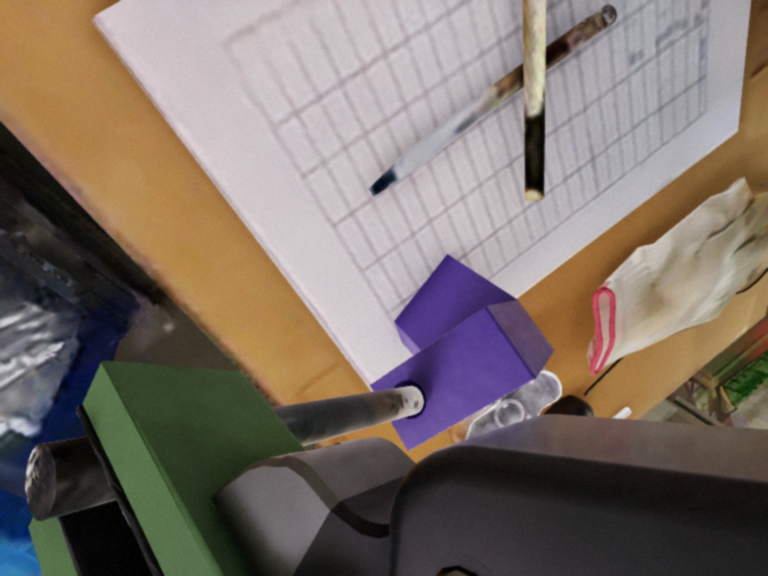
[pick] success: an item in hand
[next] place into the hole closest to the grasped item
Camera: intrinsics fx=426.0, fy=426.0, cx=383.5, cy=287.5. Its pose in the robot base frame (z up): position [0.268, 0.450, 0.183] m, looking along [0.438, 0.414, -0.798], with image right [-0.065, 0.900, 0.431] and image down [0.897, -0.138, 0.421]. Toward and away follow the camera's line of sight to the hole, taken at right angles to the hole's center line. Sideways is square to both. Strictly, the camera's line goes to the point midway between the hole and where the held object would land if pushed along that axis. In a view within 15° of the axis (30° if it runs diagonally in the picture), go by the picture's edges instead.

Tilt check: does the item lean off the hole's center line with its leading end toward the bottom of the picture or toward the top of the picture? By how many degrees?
8° down
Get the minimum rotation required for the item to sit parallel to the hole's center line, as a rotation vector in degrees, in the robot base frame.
[-6, 5, 4]
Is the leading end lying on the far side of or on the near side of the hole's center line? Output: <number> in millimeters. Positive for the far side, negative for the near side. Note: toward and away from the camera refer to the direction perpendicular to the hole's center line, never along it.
-2.4
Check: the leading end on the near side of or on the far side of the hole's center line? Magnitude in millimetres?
2.4 mm to the near side
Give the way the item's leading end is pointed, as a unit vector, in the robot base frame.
[0.45, 0.79, -0.41]
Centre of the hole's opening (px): (408, 399)
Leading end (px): (411, 400)
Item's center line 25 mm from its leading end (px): (369, 409)
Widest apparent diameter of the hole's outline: 39 px
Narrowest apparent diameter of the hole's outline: 34 px
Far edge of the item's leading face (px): (400, 406)
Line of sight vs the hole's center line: 28°
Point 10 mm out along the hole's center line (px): (395, 407)
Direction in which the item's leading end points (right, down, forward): [0.51, 0.12, 0.85]
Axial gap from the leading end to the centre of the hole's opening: 2.9 mm
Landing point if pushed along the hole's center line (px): (414, 397)
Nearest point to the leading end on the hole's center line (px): (404, 401)
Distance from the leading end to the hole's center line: 2.4 mm
